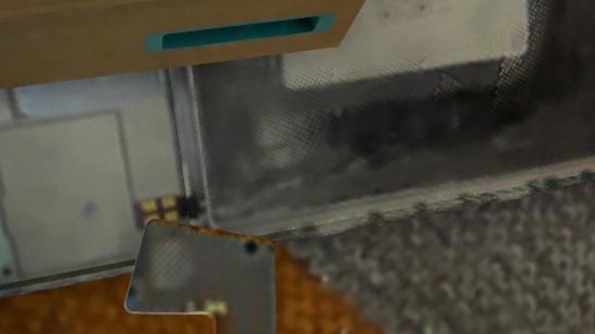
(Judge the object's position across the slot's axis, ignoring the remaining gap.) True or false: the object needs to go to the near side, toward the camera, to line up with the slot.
True
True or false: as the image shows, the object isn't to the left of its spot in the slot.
False
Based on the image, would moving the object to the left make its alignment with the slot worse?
Yes
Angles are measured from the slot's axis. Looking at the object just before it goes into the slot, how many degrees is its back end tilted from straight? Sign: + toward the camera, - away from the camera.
+4°
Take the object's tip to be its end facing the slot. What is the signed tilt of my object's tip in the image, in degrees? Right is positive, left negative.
12°
